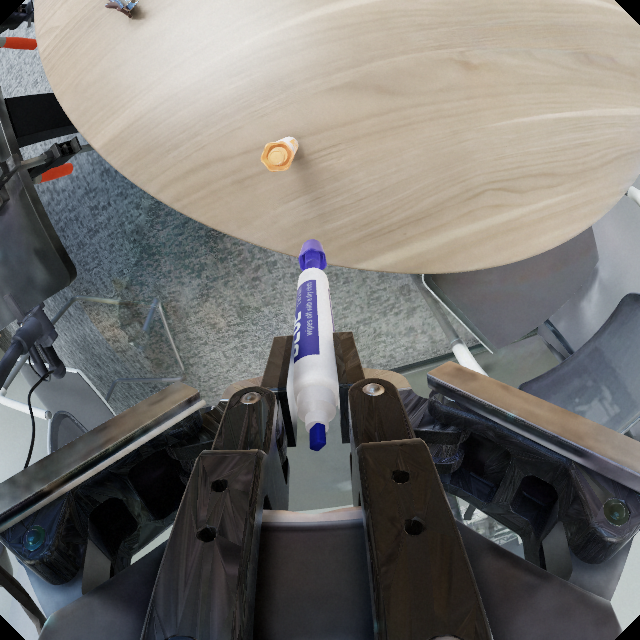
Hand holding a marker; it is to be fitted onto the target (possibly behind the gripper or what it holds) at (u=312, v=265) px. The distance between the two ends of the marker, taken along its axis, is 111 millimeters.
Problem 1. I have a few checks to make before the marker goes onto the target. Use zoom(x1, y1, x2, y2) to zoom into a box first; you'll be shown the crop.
zoom(260, 230, 370, 340)
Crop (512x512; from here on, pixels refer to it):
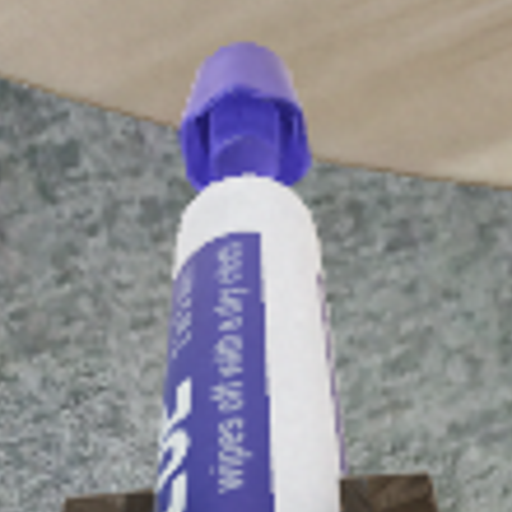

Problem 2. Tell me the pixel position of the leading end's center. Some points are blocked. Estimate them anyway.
(247, 238)

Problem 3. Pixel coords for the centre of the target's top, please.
(245, 166)

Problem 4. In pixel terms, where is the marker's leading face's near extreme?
(244, 174)

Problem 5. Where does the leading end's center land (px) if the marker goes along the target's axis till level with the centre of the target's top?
(244, 152)

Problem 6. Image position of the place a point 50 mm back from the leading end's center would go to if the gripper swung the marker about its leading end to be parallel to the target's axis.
(255, 496)

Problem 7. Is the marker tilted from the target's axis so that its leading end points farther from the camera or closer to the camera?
farther

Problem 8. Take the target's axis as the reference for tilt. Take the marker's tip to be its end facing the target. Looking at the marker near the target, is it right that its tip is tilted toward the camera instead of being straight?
No

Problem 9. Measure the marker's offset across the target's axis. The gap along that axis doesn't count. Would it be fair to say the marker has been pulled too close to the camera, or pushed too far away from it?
pulled

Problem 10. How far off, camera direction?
2 mm too close to the camera.
